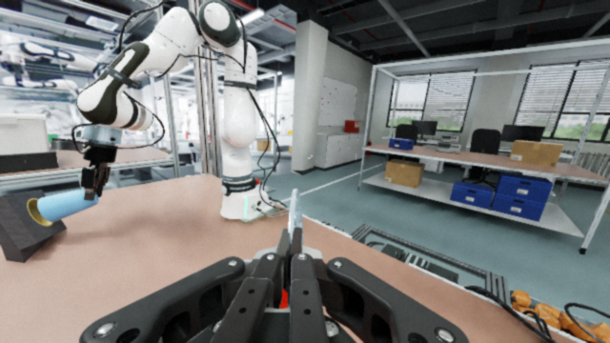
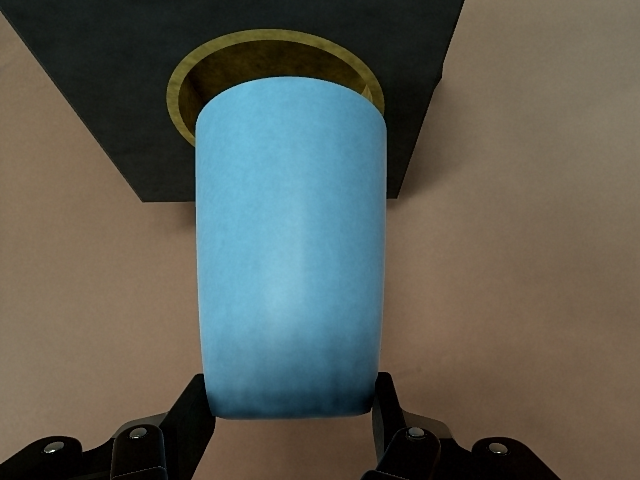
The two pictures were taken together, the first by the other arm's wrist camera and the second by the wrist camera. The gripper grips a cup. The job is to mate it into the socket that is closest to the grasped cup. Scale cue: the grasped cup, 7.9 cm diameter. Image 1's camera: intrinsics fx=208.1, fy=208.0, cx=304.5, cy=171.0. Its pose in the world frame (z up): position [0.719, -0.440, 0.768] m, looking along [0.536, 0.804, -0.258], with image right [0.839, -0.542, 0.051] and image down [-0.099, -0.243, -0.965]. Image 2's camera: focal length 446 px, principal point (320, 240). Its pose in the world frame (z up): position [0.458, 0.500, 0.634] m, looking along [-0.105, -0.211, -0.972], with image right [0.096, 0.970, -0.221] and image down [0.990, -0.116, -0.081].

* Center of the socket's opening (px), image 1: (41, 212)
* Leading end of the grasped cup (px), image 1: (47, 210)
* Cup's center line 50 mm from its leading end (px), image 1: (70, 203)
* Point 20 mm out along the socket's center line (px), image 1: (50, 208)
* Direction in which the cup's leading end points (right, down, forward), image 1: [-0.83, 0.33, -0.44]
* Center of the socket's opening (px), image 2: (277, 117)
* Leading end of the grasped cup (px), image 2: (292, 139)
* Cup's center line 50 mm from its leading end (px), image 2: (292, 251)
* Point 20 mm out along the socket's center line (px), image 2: (277, 156)
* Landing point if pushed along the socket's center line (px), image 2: (292, 117)
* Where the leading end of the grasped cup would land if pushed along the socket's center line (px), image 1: (42, 211)
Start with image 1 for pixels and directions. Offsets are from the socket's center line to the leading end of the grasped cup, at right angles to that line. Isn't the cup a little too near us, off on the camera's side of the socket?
No
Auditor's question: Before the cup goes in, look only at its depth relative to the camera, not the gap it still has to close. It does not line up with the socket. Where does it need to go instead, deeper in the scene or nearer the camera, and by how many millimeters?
Nearer the camera, 6.3 mm
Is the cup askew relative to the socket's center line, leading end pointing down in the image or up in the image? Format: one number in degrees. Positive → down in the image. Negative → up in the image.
-4
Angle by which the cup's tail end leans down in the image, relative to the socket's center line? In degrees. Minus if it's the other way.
4
